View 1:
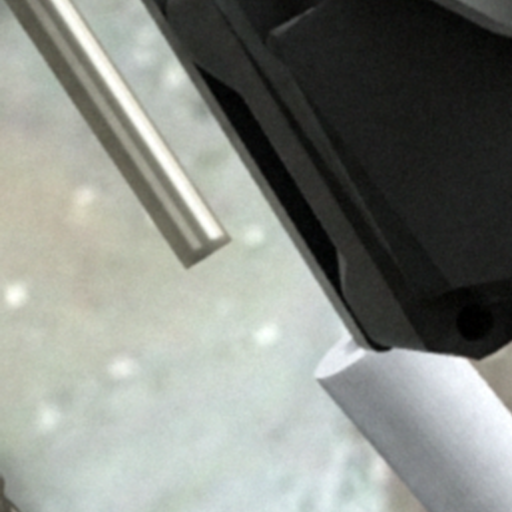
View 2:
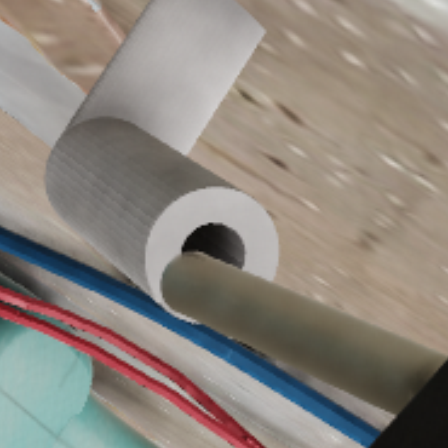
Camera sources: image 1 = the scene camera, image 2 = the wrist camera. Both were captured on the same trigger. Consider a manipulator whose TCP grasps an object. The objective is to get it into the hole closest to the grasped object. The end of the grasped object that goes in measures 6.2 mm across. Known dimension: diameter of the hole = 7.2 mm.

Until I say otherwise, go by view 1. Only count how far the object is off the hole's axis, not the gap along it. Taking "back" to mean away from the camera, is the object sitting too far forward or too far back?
too far forward
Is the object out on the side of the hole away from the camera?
No
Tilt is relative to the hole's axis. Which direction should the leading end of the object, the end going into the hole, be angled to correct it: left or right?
right
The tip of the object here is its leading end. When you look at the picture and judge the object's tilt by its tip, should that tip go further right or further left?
The tip should go further right.
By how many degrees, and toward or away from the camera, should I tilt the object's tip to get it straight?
8.5 degrees, away from the camera.
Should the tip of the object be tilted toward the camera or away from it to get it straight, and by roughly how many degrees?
Away from the camera, 8.5°
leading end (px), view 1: [209, 255]
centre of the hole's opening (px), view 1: [364, 336]
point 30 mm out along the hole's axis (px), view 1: [195, 131]
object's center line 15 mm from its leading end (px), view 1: [131, 138]
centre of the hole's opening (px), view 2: [213, 256]
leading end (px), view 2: [189, 282]
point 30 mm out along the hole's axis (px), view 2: [314, 330]
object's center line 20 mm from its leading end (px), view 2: [298, 331]
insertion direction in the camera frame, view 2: [-0.43, -0.29, 0.86]
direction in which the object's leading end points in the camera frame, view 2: [-0.59, -0.26, 0.77]
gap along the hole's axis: 19.2 mm
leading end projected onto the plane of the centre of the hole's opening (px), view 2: [133, 237]
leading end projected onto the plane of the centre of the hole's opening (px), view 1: [319, 385]
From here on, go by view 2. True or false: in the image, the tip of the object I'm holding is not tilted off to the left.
False
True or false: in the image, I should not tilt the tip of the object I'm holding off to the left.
True
